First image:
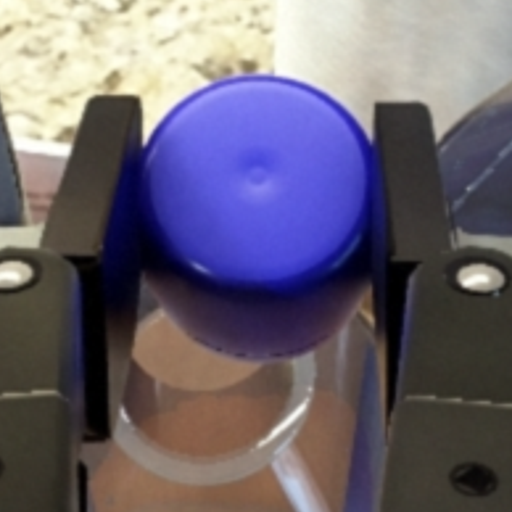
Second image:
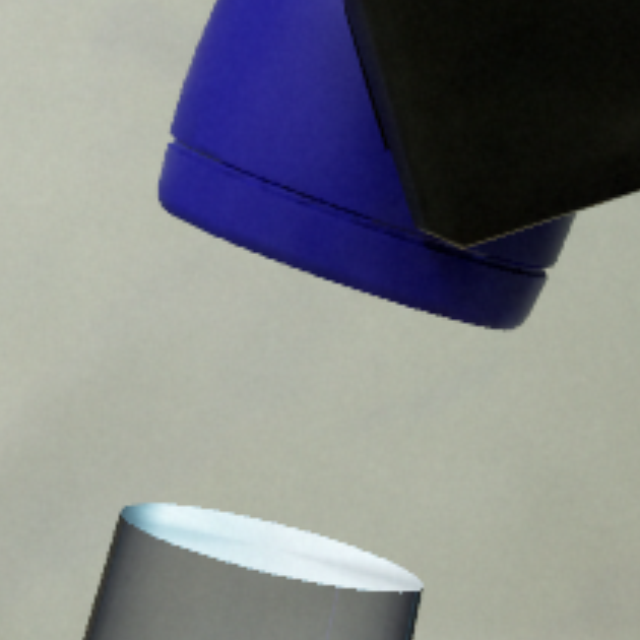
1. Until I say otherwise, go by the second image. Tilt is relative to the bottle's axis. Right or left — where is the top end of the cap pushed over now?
It is pushed over to the right.
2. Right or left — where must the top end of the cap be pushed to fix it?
It must be pushed to the left.
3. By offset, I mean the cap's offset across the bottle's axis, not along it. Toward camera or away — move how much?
8 mm toward the camera.
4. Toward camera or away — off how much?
8 mm away from the camera.
